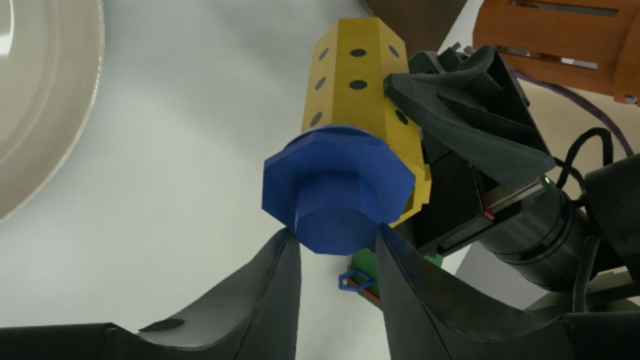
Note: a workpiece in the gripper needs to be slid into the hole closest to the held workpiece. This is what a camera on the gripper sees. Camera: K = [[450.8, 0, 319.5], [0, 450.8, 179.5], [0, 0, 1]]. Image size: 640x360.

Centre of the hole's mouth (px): (359, 193)
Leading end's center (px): (334, 162)
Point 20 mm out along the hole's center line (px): (359, 235)
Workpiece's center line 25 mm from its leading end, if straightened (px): (331, 217)
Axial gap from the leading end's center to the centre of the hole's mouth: 3.1 mm

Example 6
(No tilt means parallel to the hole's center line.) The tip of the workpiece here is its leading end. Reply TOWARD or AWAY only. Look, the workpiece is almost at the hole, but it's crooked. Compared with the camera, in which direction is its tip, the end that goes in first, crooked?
TOWARD

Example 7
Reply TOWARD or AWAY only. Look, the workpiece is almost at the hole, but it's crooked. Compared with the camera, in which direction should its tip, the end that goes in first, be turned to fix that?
AWAY

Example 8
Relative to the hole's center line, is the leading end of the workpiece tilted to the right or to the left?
Left

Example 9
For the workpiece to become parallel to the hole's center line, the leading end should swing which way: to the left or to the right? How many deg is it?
Right, 3.2°
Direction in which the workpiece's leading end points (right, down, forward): [0.00, -0.75, 0.67]

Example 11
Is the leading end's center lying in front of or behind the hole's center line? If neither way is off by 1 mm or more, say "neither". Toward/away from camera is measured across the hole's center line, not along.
In front
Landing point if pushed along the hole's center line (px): (335, 156)

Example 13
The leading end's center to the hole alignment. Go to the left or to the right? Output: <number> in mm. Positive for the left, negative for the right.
-8.8

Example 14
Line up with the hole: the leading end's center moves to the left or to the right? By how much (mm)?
Right, 8.8 mm
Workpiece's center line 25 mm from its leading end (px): (336, 222)
